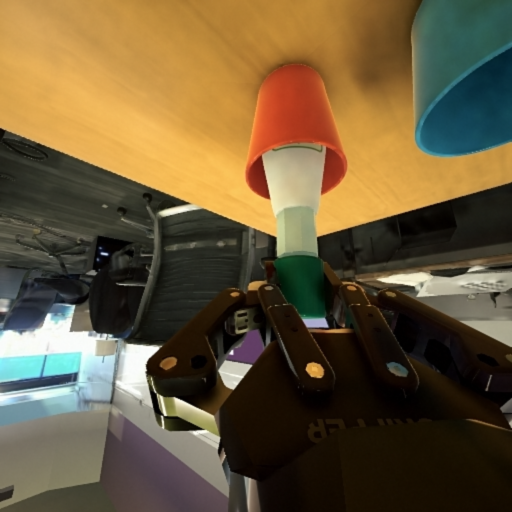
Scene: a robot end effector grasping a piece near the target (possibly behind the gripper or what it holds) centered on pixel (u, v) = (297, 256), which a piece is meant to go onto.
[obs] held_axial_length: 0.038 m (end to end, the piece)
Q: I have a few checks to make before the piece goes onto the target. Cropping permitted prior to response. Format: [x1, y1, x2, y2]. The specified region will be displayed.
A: [270, 230, 370, 330]
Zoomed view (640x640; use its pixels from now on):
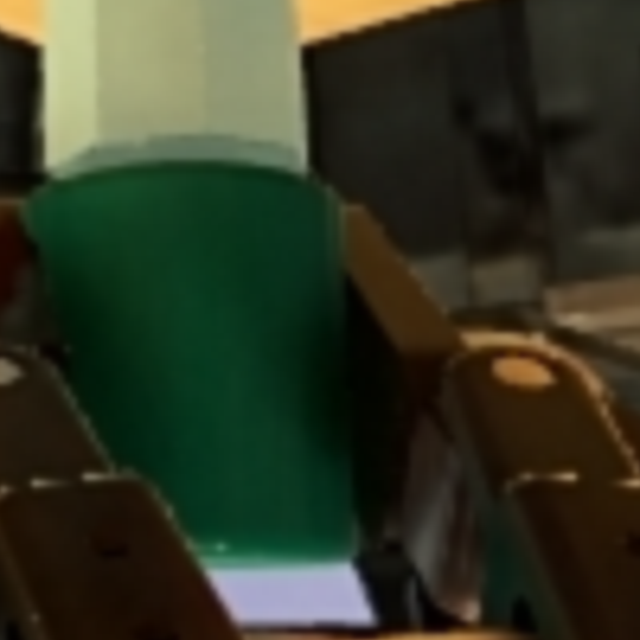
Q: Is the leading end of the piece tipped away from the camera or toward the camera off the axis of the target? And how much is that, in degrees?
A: away, 1°
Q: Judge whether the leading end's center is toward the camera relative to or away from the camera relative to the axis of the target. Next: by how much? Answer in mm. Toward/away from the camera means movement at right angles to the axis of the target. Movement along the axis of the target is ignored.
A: Unclear from this view: probably between 8.0 mm toward and 4.0 mm away. I'd look again from closer, or from another side.
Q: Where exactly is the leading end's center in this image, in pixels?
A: (178, 201)
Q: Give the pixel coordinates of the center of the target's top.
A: (177, 172)
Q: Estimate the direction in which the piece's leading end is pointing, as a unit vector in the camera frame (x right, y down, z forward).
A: [0.03, -0.96, 0.29]
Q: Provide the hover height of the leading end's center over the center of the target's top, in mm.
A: 3.8 mm
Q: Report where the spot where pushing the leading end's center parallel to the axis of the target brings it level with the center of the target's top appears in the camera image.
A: (177, 168)
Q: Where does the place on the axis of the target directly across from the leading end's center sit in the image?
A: (178, 205)
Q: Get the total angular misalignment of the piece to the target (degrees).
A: 2°
